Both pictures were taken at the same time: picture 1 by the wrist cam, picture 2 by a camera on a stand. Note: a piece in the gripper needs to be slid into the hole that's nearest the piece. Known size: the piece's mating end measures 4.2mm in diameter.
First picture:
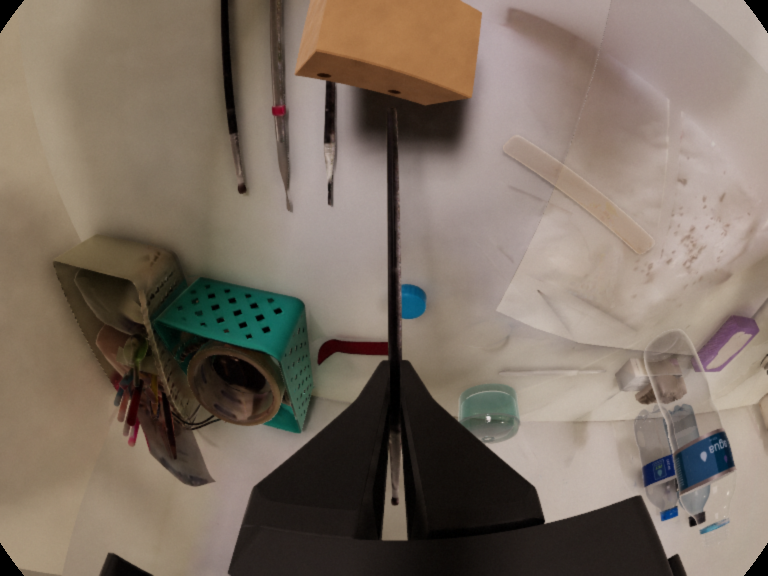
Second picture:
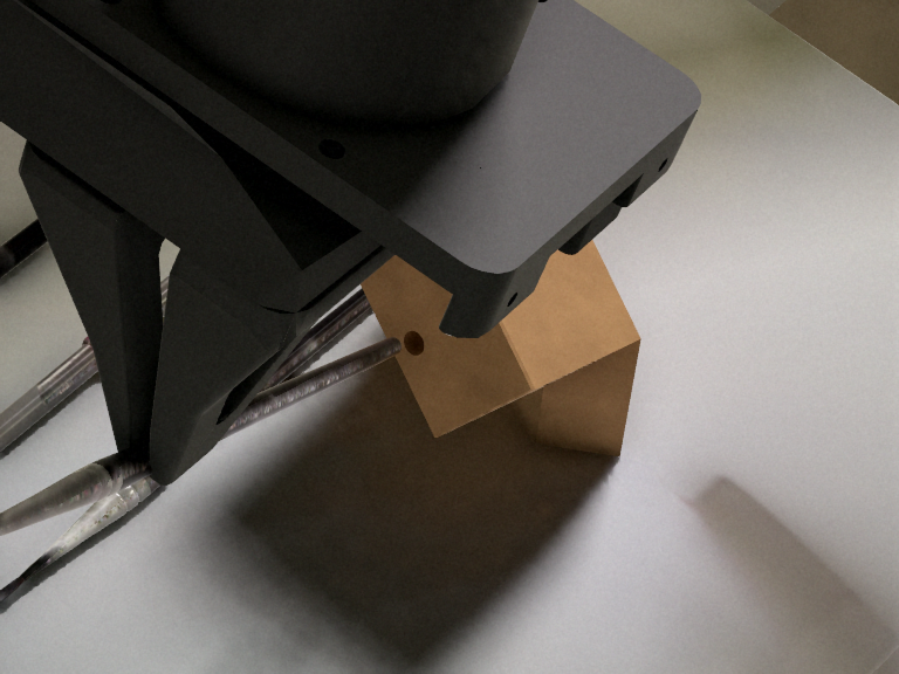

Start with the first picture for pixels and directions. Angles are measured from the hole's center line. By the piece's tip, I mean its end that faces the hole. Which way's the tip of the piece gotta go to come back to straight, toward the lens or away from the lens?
Toward

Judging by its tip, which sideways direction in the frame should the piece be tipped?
Right

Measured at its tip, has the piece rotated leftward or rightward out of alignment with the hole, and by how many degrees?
Leftward, 9°

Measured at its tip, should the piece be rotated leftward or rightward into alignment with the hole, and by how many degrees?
Rightward, 9°

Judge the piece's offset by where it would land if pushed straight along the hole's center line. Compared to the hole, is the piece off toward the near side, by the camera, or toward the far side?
Toward the near side, 2 mm.

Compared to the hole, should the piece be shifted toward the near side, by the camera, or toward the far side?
Toward the far side, 2 mm.

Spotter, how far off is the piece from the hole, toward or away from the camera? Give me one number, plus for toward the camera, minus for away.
+2 mm
